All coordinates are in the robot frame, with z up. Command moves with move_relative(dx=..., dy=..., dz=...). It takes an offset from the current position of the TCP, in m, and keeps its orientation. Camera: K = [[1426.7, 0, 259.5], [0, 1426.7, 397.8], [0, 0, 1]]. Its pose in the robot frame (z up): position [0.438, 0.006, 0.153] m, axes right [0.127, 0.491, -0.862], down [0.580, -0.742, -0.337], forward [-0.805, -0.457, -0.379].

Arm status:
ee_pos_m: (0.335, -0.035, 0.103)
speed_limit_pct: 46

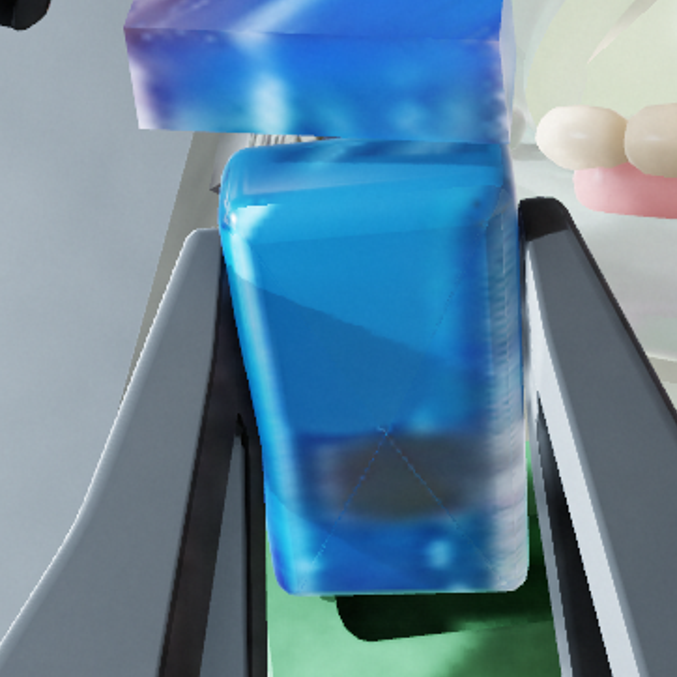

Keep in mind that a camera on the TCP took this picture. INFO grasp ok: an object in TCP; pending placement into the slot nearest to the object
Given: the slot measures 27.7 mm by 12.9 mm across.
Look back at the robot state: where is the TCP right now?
(0.335, -0.035, 0.103)
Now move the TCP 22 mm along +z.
move_relative(dx=0.000, dy=0.000, dz=0.022)
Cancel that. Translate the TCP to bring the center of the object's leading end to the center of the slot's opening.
move_relative(dx=0.001, dy=0.002, dz=-0.007)
